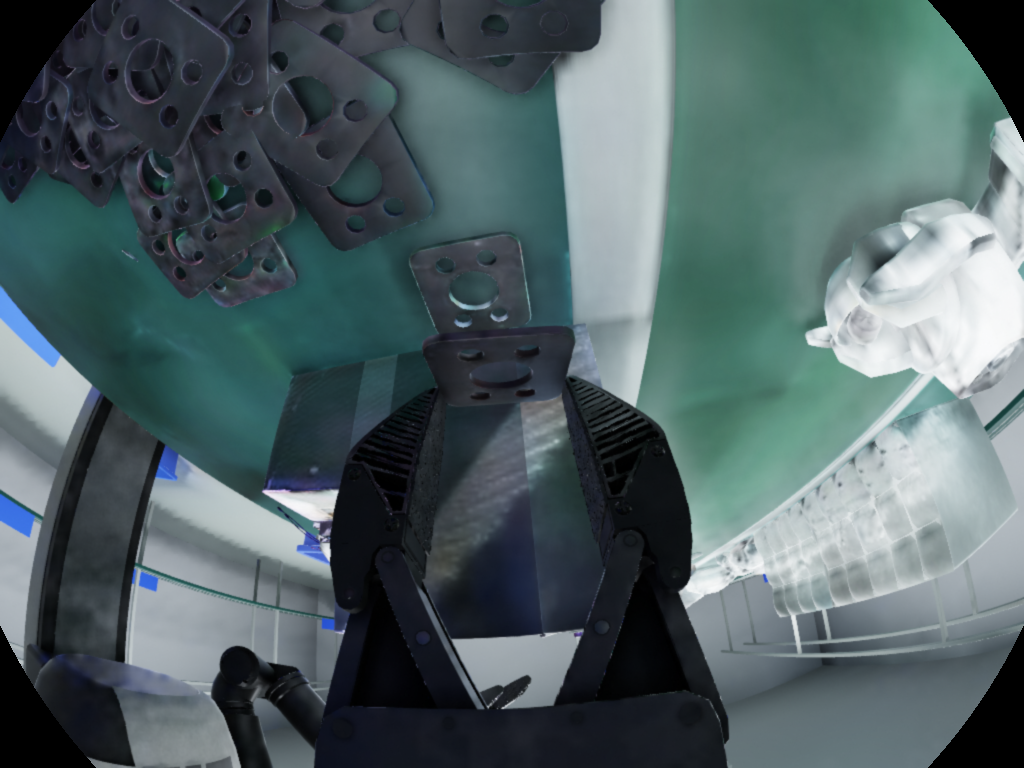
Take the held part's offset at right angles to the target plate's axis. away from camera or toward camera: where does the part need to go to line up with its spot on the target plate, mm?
away from camera, 5.7 mm

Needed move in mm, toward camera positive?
-5.7 mm

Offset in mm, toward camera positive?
5.7 mm

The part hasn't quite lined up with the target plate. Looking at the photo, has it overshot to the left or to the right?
It has overshot to the right.

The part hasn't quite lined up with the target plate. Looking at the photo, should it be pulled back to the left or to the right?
It should be pulled back to the left.

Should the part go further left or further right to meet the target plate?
left

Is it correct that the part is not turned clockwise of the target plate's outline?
No

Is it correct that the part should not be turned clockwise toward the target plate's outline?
Yes

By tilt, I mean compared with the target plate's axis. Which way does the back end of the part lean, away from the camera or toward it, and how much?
Away from the camera, 13 degrees.

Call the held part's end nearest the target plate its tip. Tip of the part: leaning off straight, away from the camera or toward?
Toward
